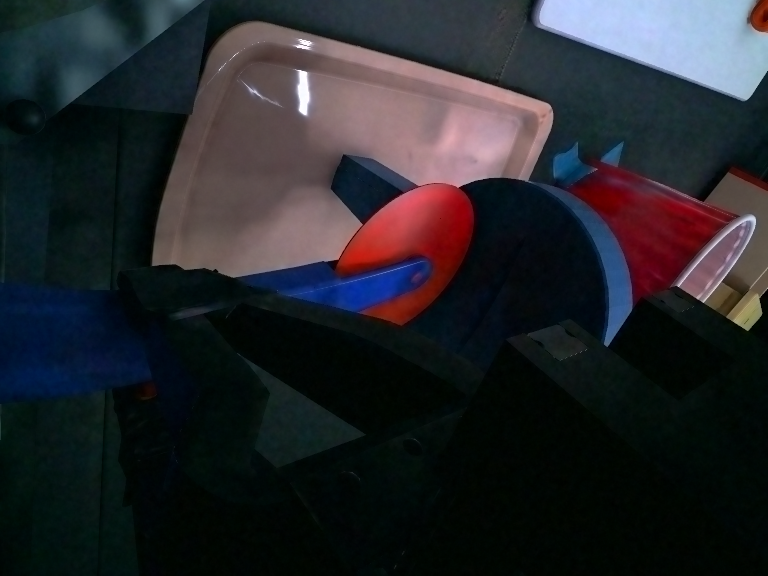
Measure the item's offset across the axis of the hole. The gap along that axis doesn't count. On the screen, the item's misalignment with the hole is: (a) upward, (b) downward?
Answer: (a) upward
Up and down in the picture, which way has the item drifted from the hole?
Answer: Up
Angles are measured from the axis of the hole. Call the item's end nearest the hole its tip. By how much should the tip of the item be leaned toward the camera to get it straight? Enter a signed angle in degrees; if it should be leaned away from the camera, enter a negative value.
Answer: -5°
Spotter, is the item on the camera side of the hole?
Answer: No
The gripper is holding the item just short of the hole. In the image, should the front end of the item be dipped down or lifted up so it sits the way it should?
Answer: down
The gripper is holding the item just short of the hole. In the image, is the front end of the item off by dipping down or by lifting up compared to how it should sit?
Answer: up
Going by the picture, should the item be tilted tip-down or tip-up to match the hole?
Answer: tip-down
